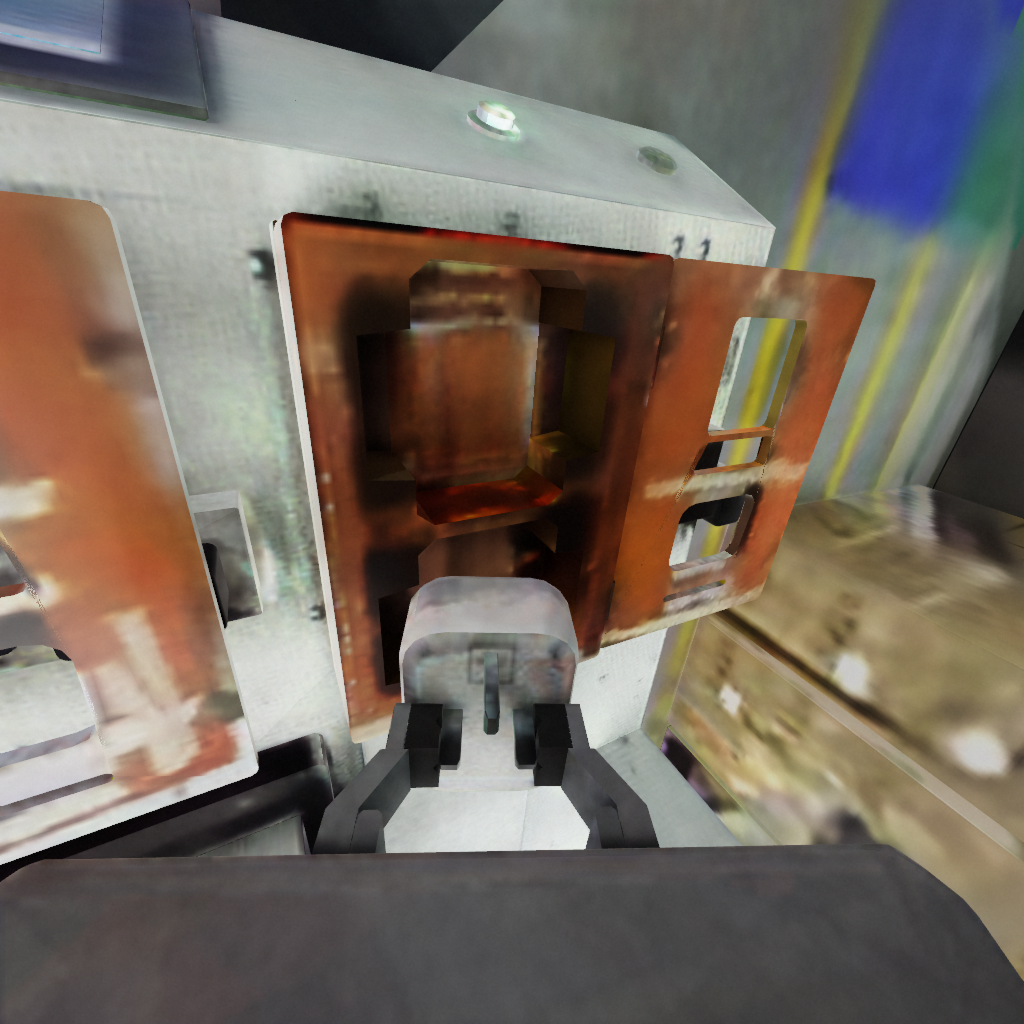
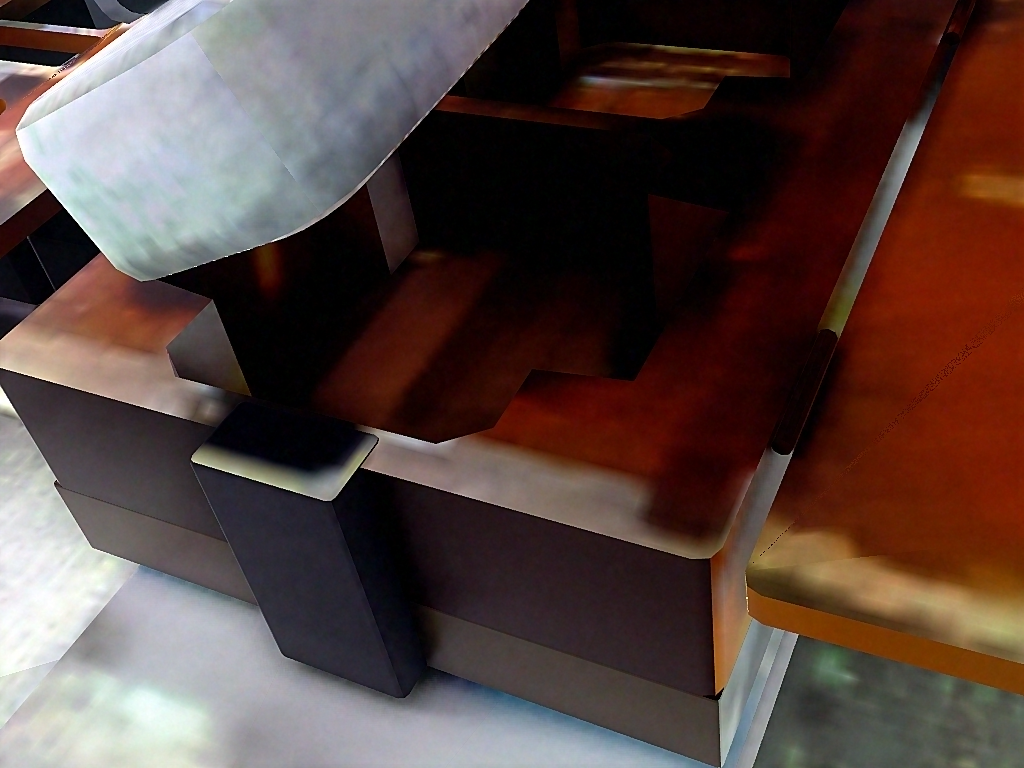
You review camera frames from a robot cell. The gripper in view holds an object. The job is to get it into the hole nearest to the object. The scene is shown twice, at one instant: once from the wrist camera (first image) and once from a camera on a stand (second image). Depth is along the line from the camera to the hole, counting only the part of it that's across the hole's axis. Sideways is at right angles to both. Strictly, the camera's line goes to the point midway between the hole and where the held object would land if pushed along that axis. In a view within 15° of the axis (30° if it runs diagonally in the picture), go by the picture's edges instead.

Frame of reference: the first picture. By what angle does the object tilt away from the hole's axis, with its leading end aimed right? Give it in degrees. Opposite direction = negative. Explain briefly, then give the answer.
Leading end at [486, 655]
50 mm back along its center line: [487, 783]
If it were straight, that would be at [555, 766]
The difference has a component of 66.2 px left
At about 3.52 px/mm, that's 66.2 / 3.52 = 18.8 mm
Its back end leans asin(18.8 / 50) = 22° that way, so its leading end points right
So: 22
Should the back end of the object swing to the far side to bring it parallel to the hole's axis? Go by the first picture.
yes
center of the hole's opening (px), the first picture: [489, 613]
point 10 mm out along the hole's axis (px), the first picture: [499, 628]
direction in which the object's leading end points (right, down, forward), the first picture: [-0.05, -0.47, 0.88]
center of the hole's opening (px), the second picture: [433, 244]
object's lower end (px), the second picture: [349, 131]
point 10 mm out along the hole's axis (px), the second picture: [422, 195]
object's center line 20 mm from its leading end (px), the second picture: [276, 24]
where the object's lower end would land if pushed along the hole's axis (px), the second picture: [377, 237]
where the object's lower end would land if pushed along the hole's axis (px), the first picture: [465, 622]
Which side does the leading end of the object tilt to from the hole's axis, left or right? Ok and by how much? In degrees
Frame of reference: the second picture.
right, 20 deg
